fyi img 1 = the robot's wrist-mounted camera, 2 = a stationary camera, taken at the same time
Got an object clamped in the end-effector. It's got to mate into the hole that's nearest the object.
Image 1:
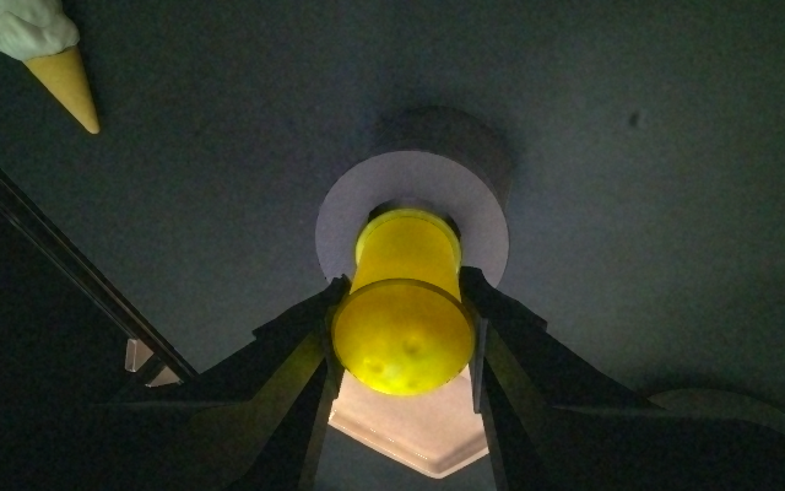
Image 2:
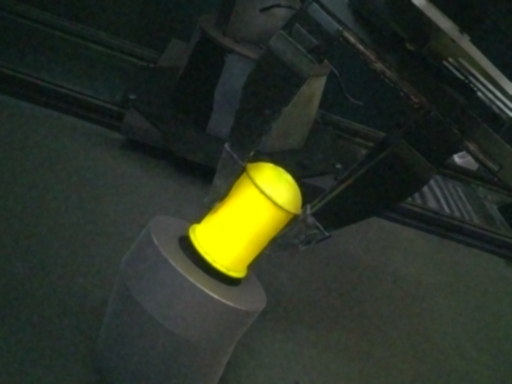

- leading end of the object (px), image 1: [407, 256]
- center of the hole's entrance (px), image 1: [408, 249]
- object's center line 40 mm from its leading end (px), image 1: [402, 338]
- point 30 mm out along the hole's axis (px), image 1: [397, 293]
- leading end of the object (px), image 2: [217, 251]
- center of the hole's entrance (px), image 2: [210, 260]
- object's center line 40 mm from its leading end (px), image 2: [272, 190]
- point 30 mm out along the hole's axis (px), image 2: [247, 210]
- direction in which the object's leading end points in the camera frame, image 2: [-0.64, 0.72, 0.26]
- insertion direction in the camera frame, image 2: [-0.60, 0.78, 0.19]
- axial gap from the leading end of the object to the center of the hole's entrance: 0.0055 m
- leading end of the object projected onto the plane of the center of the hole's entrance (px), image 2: [210, 260]
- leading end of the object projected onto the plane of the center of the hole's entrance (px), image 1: [409, 249]
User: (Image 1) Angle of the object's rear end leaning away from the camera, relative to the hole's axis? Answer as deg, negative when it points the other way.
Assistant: +3
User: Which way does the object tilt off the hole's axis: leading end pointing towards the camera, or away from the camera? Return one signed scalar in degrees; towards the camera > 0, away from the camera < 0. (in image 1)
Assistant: +3
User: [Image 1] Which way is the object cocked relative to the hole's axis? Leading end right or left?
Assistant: left
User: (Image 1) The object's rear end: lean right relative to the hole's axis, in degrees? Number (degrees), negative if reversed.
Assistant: +5
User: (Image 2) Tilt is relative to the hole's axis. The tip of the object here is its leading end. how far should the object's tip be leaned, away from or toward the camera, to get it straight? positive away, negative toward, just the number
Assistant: -4°
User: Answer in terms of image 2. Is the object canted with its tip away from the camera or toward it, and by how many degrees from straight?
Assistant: Tip away from the camera, 4°
